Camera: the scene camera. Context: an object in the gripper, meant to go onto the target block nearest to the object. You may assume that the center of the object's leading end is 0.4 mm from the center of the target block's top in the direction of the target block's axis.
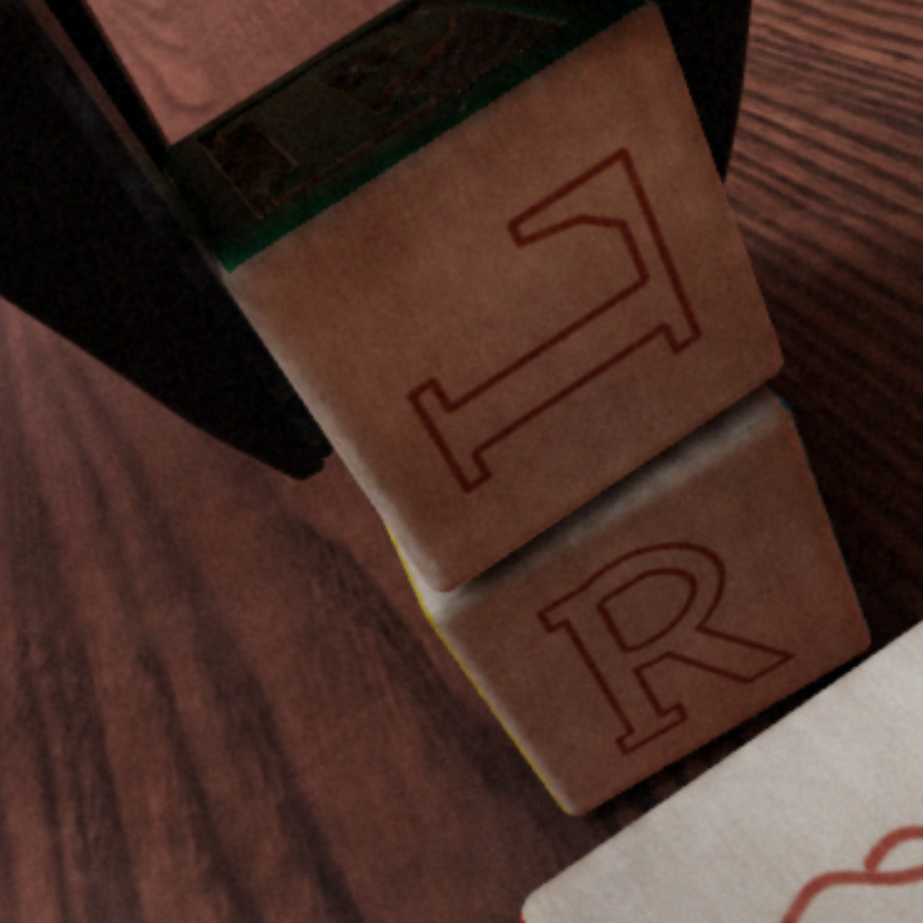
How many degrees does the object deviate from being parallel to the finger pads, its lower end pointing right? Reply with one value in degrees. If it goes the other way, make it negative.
0
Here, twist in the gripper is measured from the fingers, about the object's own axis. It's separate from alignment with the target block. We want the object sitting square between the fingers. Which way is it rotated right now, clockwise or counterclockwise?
Right now it's rotated counterclockwise, by 7°.
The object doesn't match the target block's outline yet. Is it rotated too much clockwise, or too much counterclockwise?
It's rotated too much counterclockwise.
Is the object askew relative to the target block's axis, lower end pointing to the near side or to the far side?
near side
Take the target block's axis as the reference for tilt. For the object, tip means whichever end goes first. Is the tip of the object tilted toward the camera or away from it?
toward
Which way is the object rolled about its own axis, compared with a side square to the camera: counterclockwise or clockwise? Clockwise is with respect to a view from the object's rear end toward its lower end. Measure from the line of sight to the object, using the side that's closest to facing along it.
counterclockwise
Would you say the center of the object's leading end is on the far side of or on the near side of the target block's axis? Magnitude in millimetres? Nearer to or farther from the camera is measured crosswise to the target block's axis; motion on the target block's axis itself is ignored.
0.1 mm to the far side
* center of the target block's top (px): [521, 399]
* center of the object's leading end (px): [521, 393]
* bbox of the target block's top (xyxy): [327, 240, 795, 618]
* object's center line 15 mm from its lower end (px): [447, 252]
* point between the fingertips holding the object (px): [453, 292]
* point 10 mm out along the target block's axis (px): [474, 310]
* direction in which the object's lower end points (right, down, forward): [0.47, 0.77, 0.44]
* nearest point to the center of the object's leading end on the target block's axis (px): [519, 395]
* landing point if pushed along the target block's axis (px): [523, 397]
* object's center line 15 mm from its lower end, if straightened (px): [448, 254]
